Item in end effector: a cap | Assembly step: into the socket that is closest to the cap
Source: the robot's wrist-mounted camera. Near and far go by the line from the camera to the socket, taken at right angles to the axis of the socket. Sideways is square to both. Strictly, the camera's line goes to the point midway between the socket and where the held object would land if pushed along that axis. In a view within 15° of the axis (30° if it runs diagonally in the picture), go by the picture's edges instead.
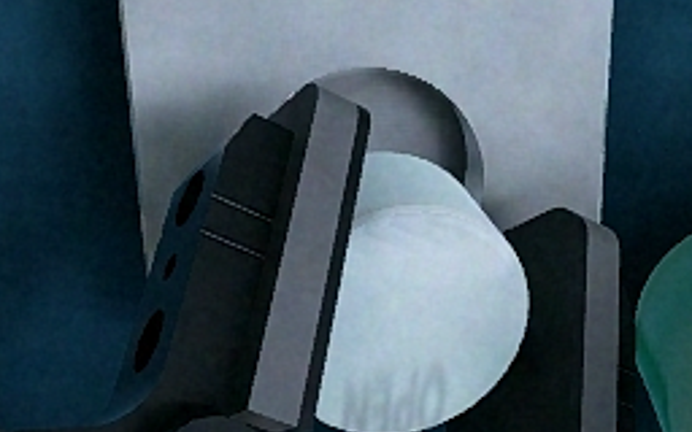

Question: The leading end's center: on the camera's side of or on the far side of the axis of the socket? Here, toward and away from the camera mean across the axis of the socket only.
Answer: far side

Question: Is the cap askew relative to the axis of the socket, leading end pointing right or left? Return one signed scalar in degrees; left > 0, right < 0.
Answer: 4

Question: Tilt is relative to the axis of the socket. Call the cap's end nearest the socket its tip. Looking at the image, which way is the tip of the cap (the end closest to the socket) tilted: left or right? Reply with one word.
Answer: left

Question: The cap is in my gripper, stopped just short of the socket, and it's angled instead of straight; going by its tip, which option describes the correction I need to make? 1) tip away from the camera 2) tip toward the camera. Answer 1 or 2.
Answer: 1

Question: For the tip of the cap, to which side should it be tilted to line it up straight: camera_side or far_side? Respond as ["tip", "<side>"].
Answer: ["tip", "far_side"]
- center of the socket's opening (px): [364, 187]
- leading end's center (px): [369, 262]
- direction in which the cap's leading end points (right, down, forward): [-0.20, -0.39, 0.90]
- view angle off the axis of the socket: 20°
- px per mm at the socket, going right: 7.3
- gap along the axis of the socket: 1.22 cm
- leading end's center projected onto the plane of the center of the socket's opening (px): [356, 229]
